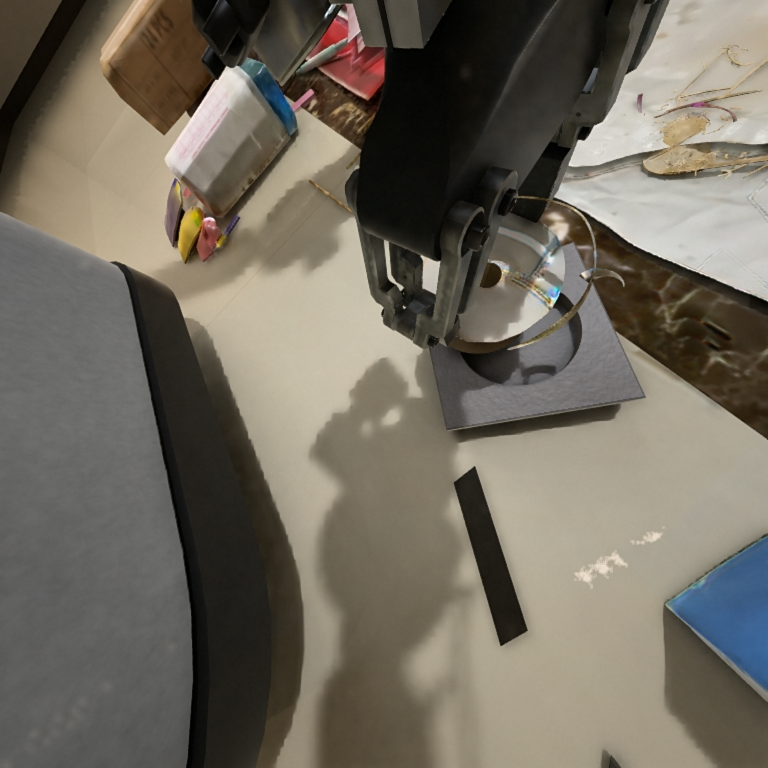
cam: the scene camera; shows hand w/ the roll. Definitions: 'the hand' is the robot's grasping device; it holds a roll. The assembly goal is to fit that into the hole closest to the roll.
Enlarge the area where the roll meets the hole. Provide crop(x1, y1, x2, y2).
crop(340, 130, 620, 410)
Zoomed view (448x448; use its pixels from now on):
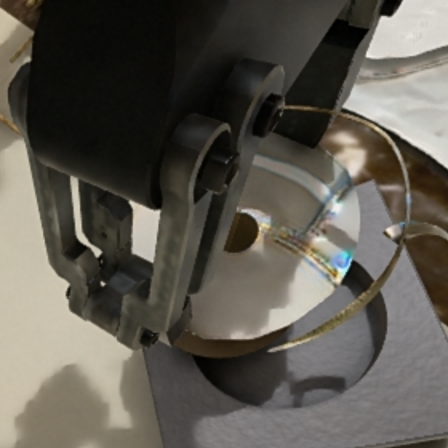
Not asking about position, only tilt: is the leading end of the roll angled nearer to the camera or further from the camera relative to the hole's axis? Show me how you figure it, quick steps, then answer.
Leading end at [221, 277]
50 mm back along its center line: [240, 220]
If it were straight, that would be at [221, 203]
The difference has a component of 16.5 px nearer to the camera
At about 2.64 px/mm, that's 16.5 / 2.64 = 6.2 mm
Its top leans asin(6.2 / 50) = 7° that way, so its leading end points further from the camera
Answer: Further
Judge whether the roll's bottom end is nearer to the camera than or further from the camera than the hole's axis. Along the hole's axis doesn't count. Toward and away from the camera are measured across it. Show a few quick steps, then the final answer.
Leading end at [221, 277], hole at [278, 322]
Gap along the axis ≈ 8.3 mm
Pushed straight in, it lands at [221, 286]
Its miss has a component of 35.3 px further from the camera
Scale that way ≈ 1.99 px/mm
Offset = 35.3 / 1.99 = 17.7 mm
Answer: Further
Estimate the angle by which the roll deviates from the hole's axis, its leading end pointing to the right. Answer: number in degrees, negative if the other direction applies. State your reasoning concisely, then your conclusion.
Leading end at [221, 277]
50 mm back along its center line: [240, 220]
If it were straight, that would be at [221, 203]
The difference has a component of 21.0 px to the right
At about 3.13 px/mm, that's 21.0 / 3.13 = 6.7 mm
Its top leans asin(6.7 / 50) = 8° that way, so its leading end points to the left
Answer: -8
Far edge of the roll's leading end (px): [235, 198]
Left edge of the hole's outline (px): [187, 318]
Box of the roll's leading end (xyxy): [140, 199, 311, 357]
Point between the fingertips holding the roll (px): [224, 267]
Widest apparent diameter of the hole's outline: 200 px
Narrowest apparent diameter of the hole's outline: 164 px
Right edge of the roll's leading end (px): [312, 282]
